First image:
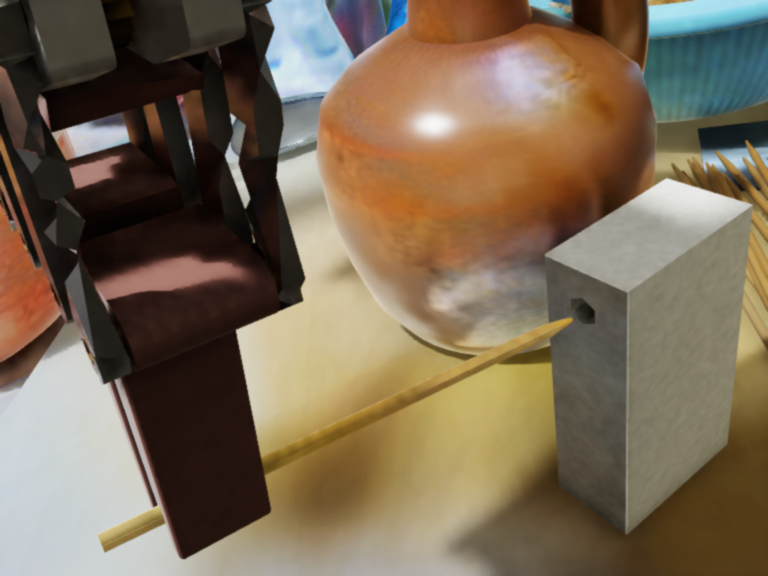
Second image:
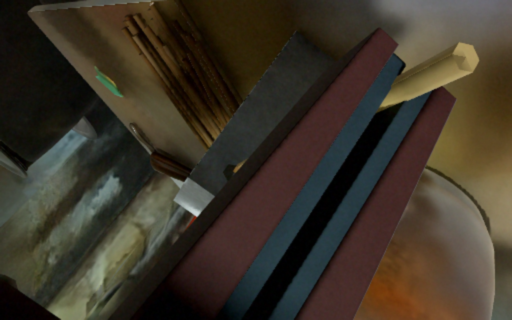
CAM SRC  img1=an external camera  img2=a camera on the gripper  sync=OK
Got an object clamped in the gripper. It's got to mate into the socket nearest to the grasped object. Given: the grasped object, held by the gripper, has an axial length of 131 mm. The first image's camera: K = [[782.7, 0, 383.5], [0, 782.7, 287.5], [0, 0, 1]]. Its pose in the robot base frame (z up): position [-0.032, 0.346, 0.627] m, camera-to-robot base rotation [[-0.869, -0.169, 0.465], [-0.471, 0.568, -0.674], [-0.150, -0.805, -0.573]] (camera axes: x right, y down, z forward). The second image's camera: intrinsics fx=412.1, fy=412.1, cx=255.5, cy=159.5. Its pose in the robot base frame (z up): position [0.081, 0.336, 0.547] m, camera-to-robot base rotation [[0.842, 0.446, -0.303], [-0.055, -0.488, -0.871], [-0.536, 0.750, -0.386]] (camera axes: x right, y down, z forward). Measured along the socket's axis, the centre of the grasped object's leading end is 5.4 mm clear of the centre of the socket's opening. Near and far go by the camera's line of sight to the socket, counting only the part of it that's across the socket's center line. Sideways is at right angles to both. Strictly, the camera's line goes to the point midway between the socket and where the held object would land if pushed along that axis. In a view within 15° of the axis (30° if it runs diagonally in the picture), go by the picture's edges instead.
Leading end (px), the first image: [571, 319]
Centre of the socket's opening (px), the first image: [582, 311]
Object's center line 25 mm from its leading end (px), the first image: [502, 352]
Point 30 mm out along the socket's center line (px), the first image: [506, 363]
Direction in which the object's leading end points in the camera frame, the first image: [0.83, -0.32, 0.45]
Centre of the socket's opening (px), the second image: [233, 173]
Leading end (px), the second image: [234, 171]
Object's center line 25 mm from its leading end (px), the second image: [249, 163]
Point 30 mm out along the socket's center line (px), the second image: [252, 155]
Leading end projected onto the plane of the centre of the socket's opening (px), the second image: [231, 174]
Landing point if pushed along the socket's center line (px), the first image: [584, 310]
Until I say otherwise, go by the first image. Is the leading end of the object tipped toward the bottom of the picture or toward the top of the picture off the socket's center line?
Down
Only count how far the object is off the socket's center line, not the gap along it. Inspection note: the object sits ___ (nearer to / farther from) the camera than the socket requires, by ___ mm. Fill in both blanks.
Nearer to, 0.8 mm
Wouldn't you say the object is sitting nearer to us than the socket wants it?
Yes
